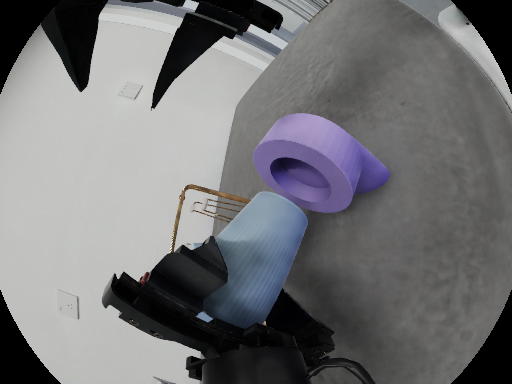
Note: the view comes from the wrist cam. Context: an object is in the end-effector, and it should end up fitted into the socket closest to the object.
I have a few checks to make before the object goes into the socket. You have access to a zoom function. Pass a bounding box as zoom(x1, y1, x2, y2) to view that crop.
zoom(180, 140, 400, 360)
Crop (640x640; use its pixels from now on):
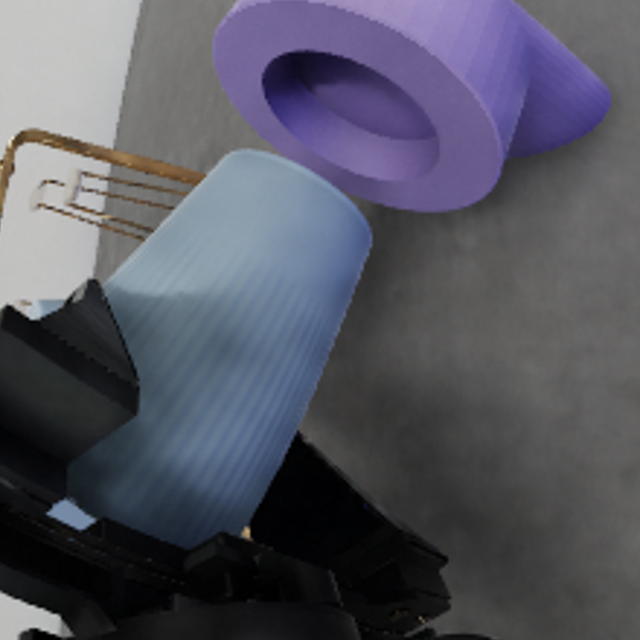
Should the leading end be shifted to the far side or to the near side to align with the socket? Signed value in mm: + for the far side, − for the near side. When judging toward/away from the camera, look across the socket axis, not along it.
-20.6
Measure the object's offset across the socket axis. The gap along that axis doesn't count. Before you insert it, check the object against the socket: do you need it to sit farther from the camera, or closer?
Closer
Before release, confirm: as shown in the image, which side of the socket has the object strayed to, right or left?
Left
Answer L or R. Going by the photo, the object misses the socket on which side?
L
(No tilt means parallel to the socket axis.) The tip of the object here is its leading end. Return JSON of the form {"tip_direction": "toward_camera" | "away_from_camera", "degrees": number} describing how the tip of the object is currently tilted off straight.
{"tip_direction": "away_from_camera", "degrees": 2}
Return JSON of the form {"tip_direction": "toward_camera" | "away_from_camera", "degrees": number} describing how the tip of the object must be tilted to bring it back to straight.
{"tip_direction": "toward_camera", "degrees": 2}
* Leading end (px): (296, 204)
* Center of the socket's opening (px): (347, 122)
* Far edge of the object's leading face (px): (281, 229)
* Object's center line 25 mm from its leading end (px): (257, 265)
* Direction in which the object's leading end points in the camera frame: [0.53, -0.75, 0.39]
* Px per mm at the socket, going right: 3.1
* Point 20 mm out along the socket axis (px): (320, 171)
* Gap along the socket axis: 25.2 mm
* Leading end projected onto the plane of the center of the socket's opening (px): (329, 145)
